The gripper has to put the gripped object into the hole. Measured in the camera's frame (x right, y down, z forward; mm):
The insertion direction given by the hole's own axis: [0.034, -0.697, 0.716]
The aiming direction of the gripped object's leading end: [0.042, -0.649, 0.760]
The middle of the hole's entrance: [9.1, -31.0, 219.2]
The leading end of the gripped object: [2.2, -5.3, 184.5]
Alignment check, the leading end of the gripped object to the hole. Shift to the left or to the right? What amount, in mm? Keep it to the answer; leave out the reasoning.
5.4 mm right

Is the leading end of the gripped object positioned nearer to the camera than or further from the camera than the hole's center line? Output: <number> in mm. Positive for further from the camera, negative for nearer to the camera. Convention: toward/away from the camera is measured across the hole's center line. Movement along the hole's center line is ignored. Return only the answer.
-5.7

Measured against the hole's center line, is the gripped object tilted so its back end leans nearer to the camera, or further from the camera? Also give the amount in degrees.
3.7° nearer

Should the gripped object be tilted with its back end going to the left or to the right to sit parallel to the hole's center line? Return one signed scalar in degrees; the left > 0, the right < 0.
-0.4
